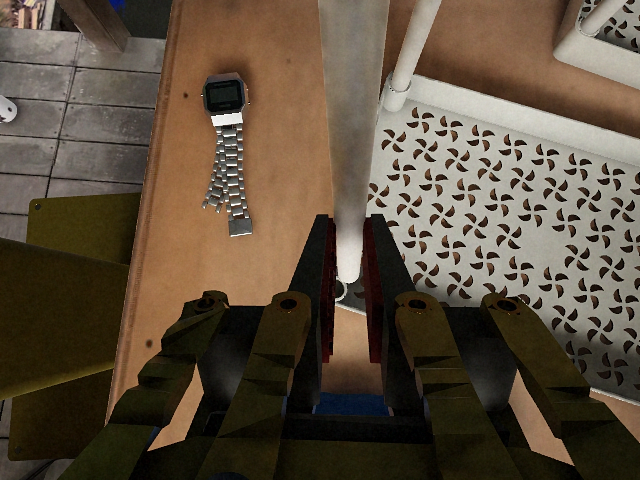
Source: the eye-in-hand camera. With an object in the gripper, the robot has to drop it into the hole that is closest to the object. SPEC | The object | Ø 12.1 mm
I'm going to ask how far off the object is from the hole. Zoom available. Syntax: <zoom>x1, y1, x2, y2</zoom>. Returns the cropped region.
<zoom>310, 230, 410, 330</zoom>
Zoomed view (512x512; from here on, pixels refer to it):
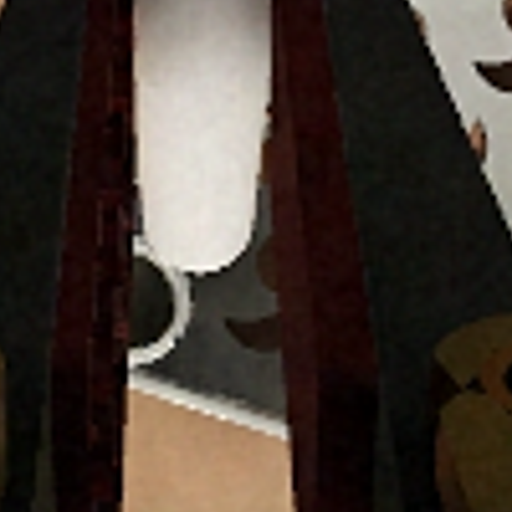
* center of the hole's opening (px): (125, 297)
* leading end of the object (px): (197, 220)
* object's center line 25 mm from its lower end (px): (199, 145)
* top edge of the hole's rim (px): (125, 246)
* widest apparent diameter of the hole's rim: 103 px
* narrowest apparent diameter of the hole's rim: 100 px
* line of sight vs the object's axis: 17°
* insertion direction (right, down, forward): [0.00, 0.18, 0.98]
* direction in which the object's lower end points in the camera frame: [0.07, 0.38, 0.92]
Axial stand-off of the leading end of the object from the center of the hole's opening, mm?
Can't tell exactly from nearly end-on: about 13 to 37 mm. A look from the side would settle it.
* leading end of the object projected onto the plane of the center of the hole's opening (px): (185, 235)
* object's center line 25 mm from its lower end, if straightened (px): (216, 197)
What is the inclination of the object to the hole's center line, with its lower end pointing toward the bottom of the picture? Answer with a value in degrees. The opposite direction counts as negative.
12
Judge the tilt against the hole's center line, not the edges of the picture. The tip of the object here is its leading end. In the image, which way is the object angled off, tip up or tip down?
Tip down
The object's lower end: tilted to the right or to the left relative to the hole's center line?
right
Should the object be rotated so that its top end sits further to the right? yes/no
yes
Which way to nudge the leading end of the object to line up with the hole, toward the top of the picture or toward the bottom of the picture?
down
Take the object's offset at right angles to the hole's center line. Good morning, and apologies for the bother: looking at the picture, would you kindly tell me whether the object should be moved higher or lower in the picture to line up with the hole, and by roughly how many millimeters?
Lower, by 8 mm
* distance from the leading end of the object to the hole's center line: 11 mm
